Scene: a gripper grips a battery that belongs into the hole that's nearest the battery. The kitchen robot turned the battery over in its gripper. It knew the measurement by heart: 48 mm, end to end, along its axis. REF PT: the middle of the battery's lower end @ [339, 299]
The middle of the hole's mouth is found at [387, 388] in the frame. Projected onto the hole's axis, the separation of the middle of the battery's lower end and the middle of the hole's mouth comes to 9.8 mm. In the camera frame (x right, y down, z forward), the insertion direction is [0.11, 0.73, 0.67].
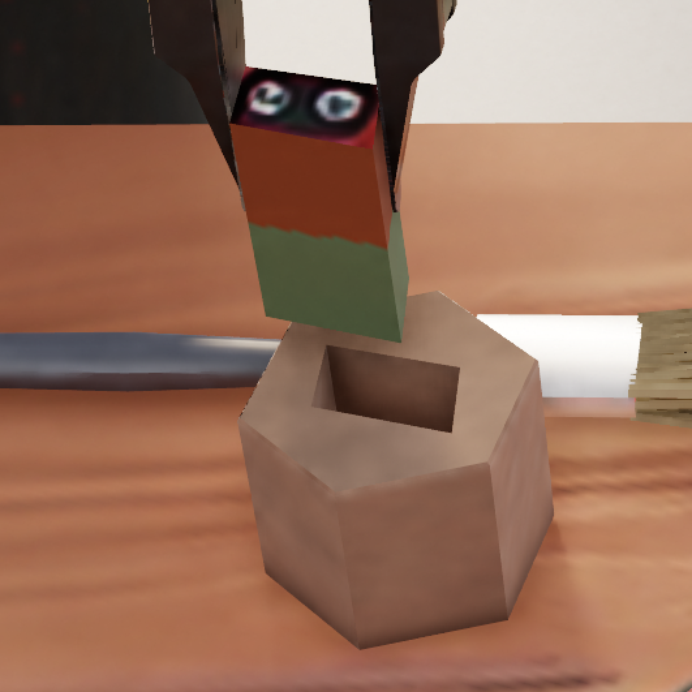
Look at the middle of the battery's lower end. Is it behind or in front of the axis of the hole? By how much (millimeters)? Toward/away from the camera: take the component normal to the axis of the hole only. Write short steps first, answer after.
Bottom at [339, 299], hole at [387, 388]
Gap along the axis ≈ 9.8 mm
Pushed straight in, it lands at [345, 338]
Its miss has a component of 55.3 px away from the viewer
Scale that way ≈ 3.69 px/mm
Offset = 55.3 / 3.69 = 15.0 mm
So: 15.0 mm behind
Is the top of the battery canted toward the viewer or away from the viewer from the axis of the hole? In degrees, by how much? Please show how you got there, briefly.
Bottom at [339, 299]
30 mm back along its center line: [320, 179]
If it were straight, that would be at [320, 172]
The difference has a component of 6.8 px toward the viewer
At about 3.58 px/mm, that's 6.8 / 3.58 = 1.9 mm
Its top leans asin(1.9 / 30) = 4° that way, so its bottom points away from the viewer
So: 4° toward
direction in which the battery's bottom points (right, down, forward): [0.12, 0.69, 0.72]
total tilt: 4°
